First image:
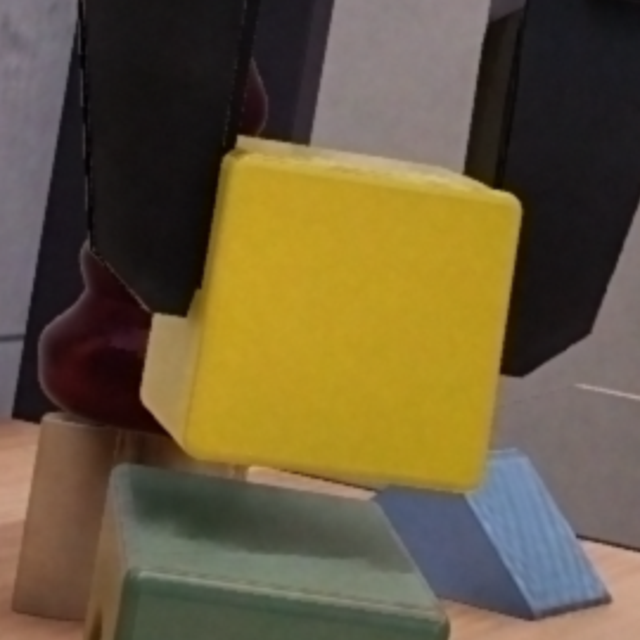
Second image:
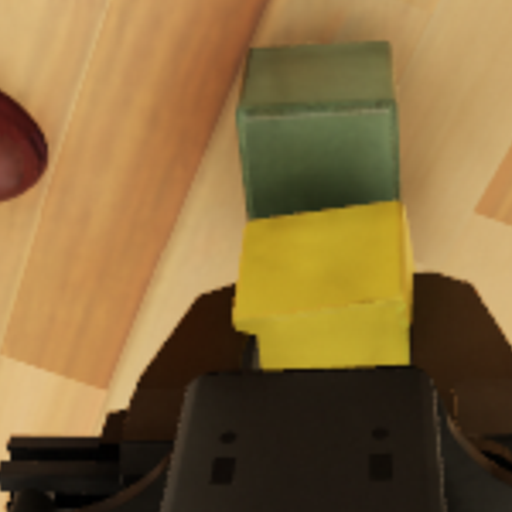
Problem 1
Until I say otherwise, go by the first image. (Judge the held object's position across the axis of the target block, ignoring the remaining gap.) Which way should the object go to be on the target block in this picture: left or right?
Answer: left

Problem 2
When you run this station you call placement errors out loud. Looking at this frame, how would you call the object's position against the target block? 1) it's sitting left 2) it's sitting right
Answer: 2
